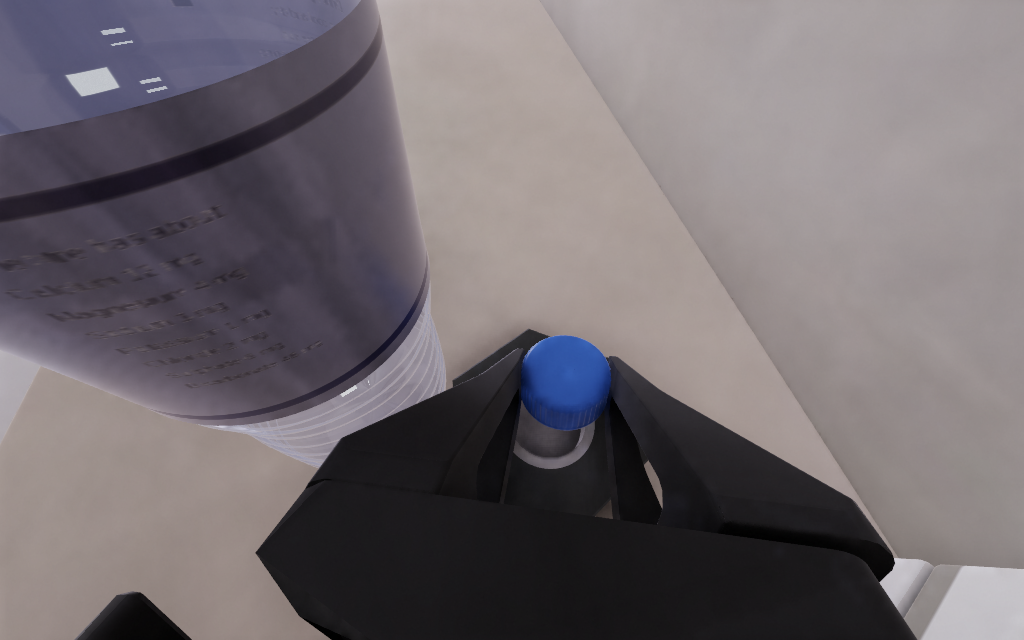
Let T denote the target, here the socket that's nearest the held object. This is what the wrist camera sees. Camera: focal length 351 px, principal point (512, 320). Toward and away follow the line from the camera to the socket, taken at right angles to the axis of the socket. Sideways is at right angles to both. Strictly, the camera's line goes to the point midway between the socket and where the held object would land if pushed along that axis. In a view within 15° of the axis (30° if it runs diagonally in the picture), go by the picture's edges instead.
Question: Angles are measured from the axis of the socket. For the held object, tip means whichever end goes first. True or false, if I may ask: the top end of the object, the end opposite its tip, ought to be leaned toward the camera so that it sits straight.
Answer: True
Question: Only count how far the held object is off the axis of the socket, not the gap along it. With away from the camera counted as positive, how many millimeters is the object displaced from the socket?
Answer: 4.1 mm
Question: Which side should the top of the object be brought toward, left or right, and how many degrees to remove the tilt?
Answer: Right, 10.0°
